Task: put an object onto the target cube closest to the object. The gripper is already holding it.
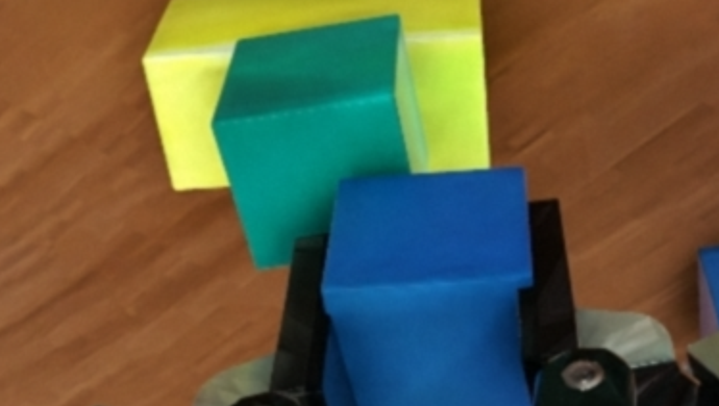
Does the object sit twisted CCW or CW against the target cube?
It sits twisted 5° CW.

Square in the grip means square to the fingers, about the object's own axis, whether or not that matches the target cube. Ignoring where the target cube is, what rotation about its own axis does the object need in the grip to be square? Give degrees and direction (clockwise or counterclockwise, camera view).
6° counterclockwise

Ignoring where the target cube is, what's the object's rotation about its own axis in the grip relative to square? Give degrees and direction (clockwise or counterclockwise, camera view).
6° clockwise

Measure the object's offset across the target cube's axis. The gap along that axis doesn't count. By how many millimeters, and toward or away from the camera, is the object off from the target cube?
8 mm away from the camera.

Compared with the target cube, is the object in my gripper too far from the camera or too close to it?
It's too far from the camera.

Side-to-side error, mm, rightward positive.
20 mm

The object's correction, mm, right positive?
-20 mm

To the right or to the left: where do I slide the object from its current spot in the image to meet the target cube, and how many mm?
To the left, 20 mm
